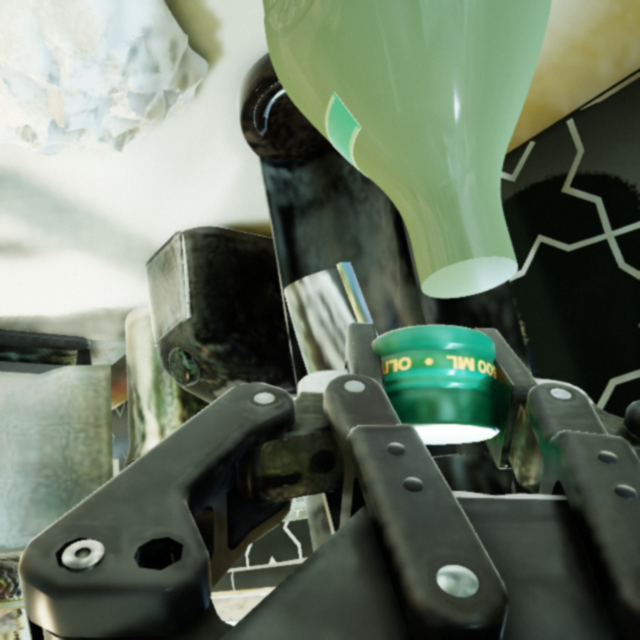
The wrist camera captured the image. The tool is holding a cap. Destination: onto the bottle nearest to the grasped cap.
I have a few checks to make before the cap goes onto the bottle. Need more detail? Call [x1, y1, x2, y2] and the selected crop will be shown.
[250, 240, 560, 550]
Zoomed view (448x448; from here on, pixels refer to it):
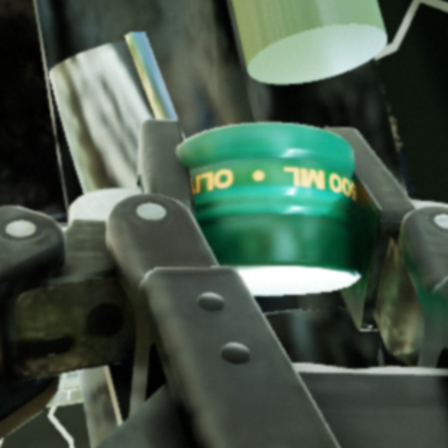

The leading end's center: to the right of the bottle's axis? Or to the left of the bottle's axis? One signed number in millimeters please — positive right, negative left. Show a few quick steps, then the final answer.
Leading end at [261, 149], bottle at [316, 56]
Gap along the axis ≈ 15.7 mm
Pushed straight on, it lands at [244, 68]
Its miss has a component of 73.4 px left
Scale that way ≈ 5.62 px/mm
Offset = 73.4 / 5.62 = 13.1 mm
Final answer: -13.1

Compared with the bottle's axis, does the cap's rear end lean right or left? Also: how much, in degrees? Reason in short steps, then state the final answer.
Leading end at [261, 149]
20 mm back along its center line: [265, 263]
If it were straight, that would be at [285, 261]
The difference has a component of 19.8 px left
At about 6.02 px/mm, that's 19.8 / 6.02 = 3.3 mm
Its rear end leans asin(3.3 / 20) = 9° that way, so its leading end points right
Final answer: left, 9°

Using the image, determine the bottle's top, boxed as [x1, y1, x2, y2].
[246, 23, 386, 84]

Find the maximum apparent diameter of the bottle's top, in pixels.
144 px

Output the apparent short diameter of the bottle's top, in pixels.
50 px

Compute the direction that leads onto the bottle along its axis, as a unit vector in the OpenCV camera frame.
[-0.14, -0.93, 0.35]

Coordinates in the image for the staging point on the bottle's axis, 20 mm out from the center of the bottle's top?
[342, 160]

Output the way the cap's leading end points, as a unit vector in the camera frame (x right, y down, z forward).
[0.03, -0.94, 0.35]

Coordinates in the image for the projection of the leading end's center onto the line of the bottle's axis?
[336, 137]
